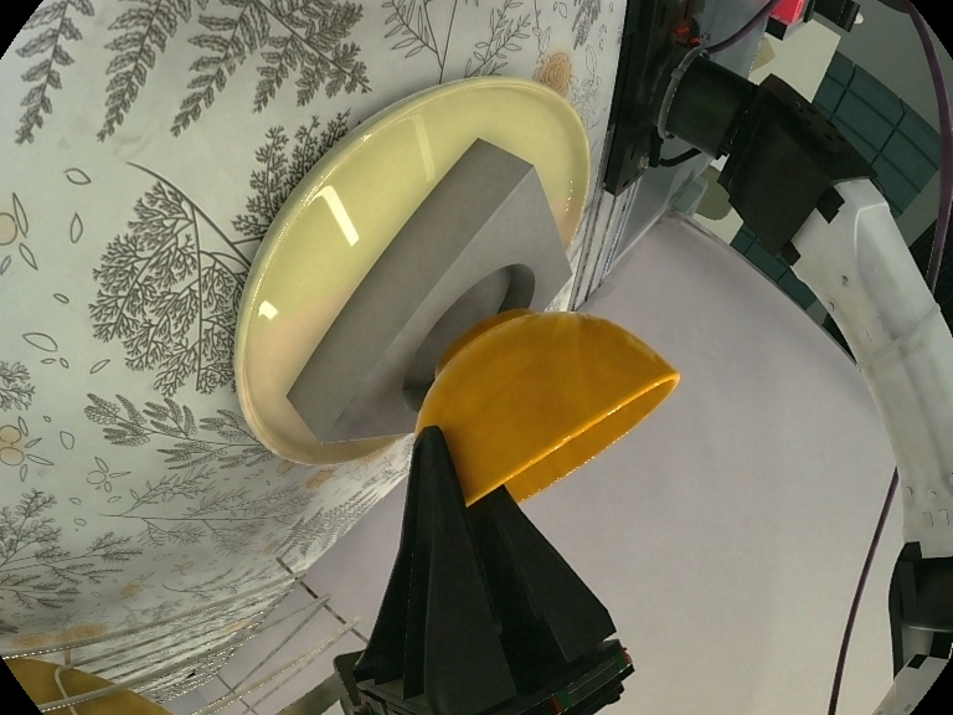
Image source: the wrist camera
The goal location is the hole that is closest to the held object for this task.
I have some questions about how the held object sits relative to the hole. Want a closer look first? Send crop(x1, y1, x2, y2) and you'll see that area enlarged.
crop(310, 130, 670, 490)
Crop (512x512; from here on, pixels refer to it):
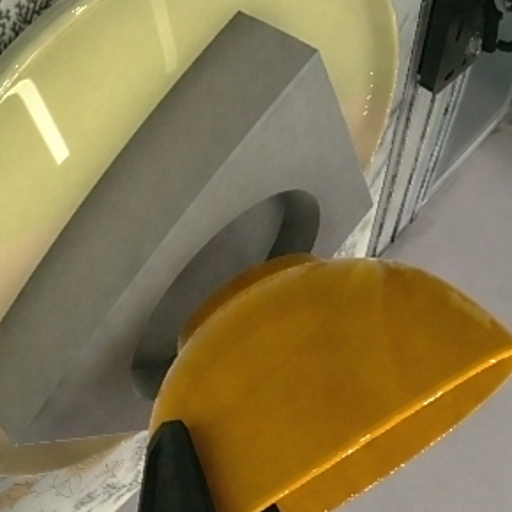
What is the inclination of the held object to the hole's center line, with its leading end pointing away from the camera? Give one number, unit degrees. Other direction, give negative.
+8
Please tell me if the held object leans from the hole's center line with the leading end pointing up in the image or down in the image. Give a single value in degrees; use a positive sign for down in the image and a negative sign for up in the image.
-15
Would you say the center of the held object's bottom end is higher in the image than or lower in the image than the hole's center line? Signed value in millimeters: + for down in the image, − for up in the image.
-1.7
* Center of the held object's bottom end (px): (256, 314)
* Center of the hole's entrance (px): (233, 302)
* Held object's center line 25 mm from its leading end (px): (298, 380)
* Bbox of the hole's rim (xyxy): [131, 190, 320, 400]
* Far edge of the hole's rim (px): (263, 326)
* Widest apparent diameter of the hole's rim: 265 px
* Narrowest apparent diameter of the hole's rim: 98 px
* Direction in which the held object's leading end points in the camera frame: [-0.48, -0.76, 0.44]
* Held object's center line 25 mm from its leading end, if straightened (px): (317, 367)
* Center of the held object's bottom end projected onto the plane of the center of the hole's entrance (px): (233, 294)
